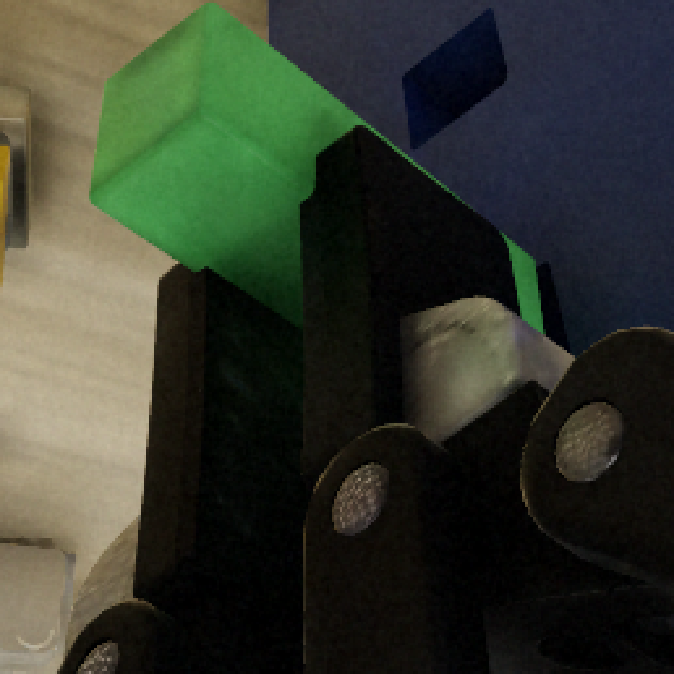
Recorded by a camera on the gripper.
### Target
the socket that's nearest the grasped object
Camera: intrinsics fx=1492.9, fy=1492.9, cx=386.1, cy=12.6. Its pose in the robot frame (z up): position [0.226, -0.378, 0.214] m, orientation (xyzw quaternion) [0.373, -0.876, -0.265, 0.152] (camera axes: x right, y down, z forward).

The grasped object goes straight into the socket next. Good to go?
No. Roll the grasped object 5 degrees counterclockwise, as seen from its tail end. Then guide it straight in.

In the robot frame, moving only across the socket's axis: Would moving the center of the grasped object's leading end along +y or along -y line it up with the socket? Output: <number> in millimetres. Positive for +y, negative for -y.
0.2

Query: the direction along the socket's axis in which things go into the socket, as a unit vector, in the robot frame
[-1.00, 0.00, 0.00]

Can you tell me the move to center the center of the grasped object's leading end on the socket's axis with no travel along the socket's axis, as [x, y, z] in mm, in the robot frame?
[0.0, 0.2, -0.4]

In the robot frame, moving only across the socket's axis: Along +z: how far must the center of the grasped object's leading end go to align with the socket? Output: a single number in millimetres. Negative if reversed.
-0.4

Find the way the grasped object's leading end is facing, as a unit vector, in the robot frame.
[-1.00, 0.00, -0.01]

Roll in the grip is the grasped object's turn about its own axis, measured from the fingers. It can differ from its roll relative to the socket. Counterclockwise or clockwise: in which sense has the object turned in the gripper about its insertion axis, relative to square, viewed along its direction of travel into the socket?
Clockwise
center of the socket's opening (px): [501, 355]
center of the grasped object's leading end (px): [489, 347]
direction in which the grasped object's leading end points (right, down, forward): [0.67, 0.57, 0.47]
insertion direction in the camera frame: [0.68, 0.57, 0.46]
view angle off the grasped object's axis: 51 degrees
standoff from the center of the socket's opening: 2.2 mm
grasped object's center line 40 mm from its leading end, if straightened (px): [216, 148]
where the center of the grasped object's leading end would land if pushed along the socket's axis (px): [502, 357]
